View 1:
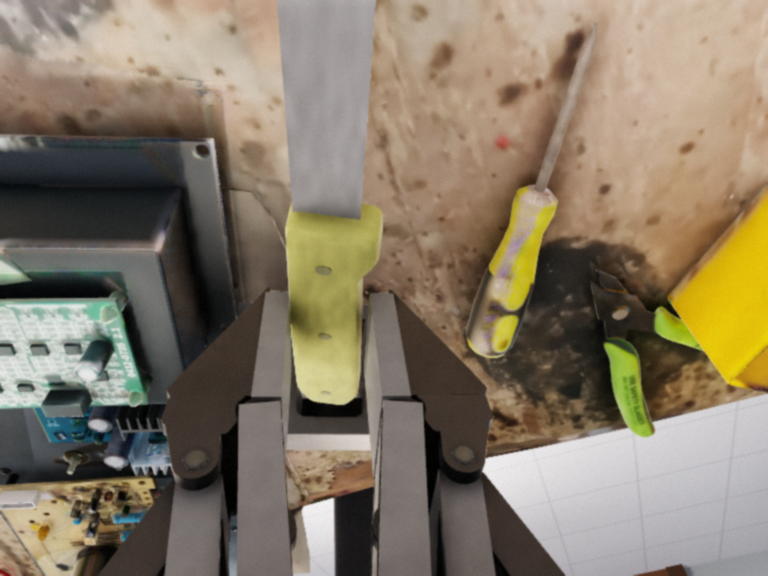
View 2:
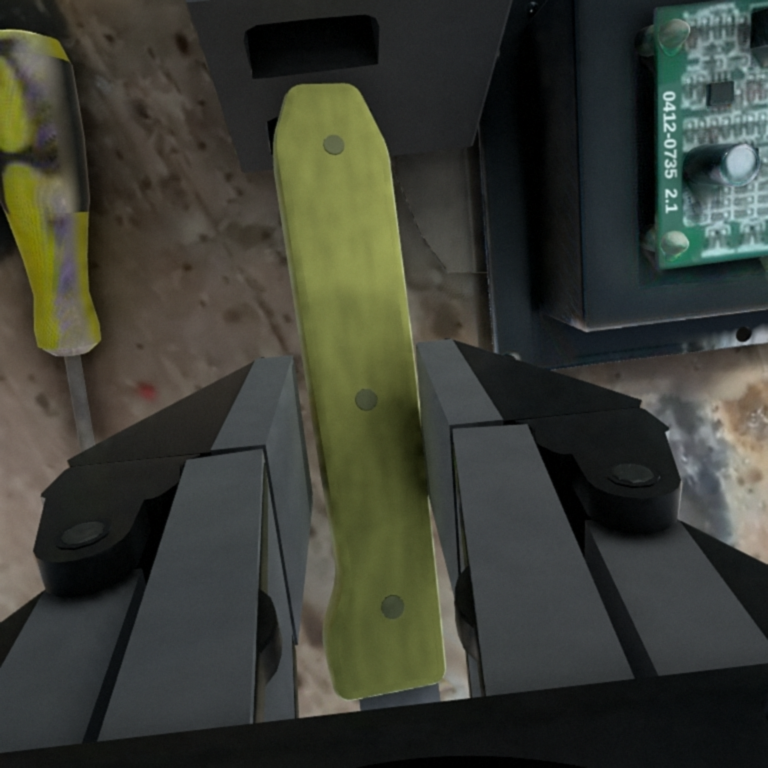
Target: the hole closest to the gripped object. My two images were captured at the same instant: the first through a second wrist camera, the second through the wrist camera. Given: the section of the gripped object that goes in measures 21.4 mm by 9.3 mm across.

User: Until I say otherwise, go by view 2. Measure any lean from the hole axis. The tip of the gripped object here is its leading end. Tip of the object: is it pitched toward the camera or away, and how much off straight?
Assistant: Toward, 7°
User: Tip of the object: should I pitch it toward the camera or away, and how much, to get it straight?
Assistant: Away, 7°
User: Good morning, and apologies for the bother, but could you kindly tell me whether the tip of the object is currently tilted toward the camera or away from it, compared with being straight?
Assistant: Toward
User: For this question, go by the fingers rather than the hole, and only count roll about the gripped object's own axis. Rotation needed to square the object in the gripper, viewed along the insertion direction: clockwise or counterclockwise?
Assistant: Counterclockwise
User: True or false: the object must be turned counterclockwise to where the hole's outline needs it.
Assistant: True
